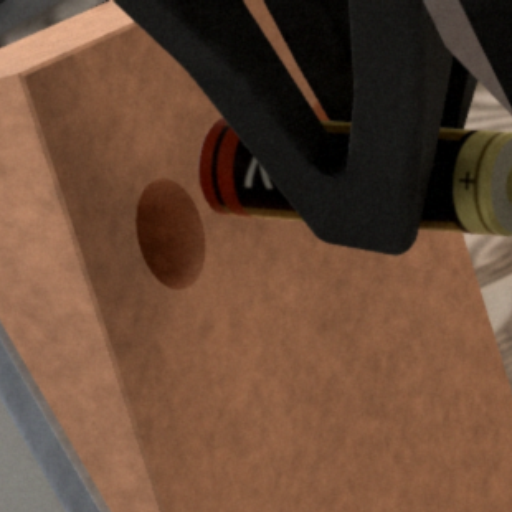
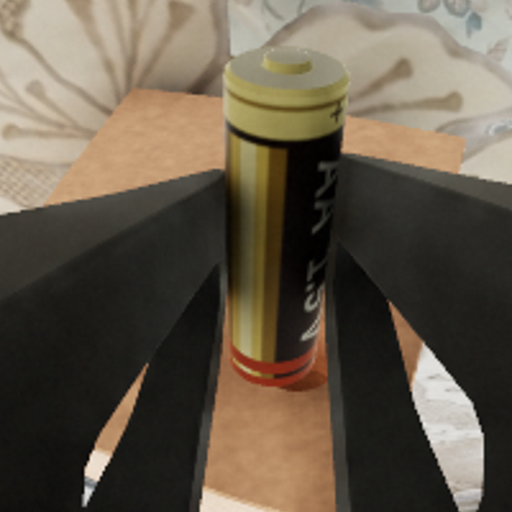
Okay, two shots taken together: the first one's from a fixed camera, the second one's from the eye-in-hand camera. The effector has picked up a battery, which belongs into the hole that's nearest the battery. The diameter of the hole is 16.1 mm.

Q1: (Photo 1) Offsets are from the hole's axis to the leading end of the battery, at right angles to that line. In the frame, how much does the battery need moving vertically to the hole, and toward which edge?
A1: 7.9 mm, toward the bottom edge
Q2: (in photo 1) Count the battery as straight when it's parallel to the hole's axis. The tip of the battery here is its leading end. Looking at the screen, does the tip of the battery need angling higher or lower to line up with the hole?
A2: Lower
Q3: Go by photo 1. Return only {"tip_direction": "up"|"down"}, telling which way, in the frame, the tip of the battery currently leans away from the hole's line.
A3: {"tip_direction": "up"}
